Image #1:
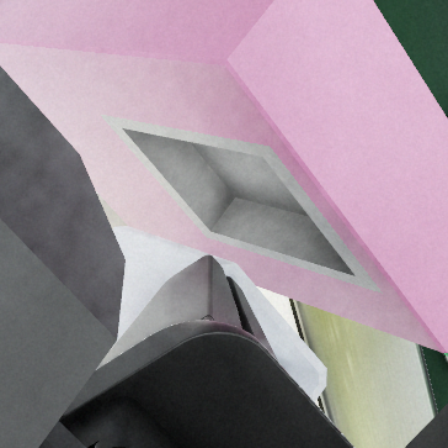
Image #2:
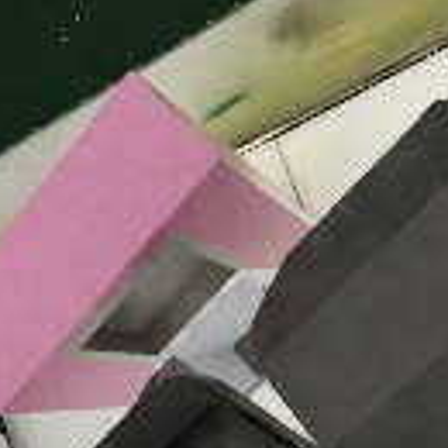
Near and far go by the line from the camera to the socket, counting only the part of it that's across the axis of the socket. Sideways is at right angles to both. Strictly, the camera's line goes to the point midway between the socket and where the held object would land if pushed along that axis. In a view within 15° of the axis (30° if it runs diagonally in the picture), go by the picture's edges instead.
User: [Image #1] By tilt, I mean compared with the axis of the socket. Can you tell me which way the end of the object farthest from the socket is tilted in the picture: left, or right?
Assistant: Left

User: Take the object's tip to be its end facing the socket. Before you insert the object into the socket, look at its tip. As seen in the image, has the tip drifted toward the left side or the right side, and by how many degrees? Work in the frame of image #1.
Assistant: The right side, 4 degrees

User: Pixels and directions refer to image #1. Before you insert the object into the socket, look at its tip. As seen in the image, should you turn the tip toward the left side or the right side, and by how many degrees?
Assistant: The left side, 4 degrees

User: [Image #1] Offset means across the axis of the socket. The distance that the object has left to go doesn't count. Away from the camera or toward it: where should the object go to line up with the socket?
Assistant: Toward it

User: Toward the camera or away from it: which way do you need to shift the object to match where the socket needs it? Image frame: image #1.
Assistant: Toward

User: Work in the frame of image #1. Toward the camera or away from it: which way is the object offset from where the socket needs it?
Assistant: Away

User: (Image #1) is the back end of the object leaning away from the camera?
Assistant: yes

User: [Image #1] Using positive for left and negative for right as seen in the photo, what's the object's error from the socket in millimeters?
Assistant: -9.3 mm

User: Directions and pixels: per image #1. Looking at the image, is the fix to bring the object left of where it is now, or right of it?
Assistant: The fix is to bring it left.

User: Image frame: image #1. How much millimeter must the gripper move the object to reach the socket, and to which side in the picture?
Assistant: 9.3 mm to the left
